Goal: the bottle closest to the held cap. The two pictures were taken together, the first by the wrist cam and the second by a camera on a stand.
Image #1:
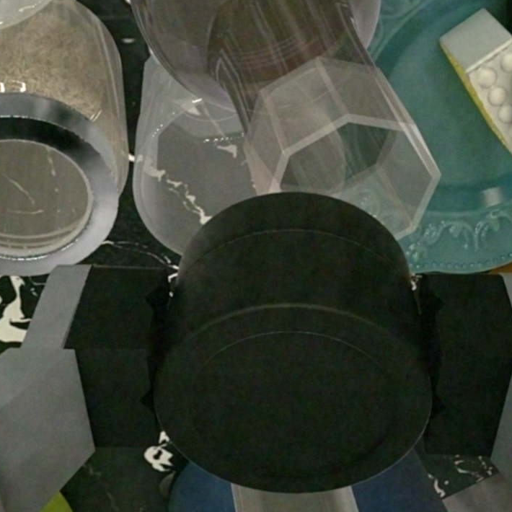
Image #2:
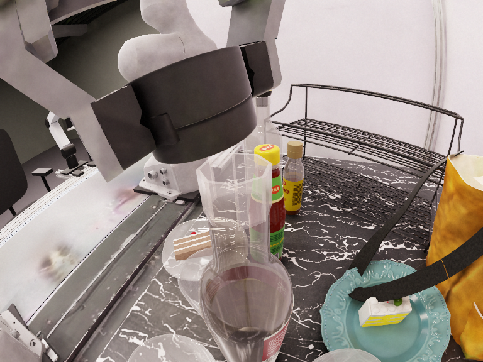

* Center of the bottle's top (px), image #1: [352, 192]
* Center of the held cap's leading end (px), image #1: [293, 286]
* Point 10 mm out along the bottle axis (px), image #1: [370, 230]
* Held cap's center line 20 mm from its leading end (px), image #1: [291, 390]
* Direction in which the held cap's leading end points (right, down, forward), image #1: [0.04, -0.57, 0.82]
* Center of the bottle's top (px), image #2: [234, 166]
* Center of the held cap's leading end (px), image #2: [204, 134]
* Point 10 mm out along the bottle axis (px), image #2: [231, 141]
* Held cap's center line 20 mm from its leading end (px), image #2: [182, 71]
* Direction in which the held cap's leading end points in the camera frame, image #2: [0.24, 0.79, 0.57]
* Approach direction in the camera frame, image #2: [0.06, 0.87, 0.49]
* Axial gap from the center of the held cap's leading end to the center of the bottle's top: 1.67 cm
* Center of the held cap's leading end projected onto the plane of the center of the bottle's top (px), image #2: [210, 182]
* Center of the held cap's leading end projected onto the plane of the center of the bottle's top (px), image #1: [271, 218]
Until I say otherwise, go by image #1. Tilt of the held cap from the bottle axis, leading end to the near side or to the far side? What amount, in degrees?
Far side, 6 degrees
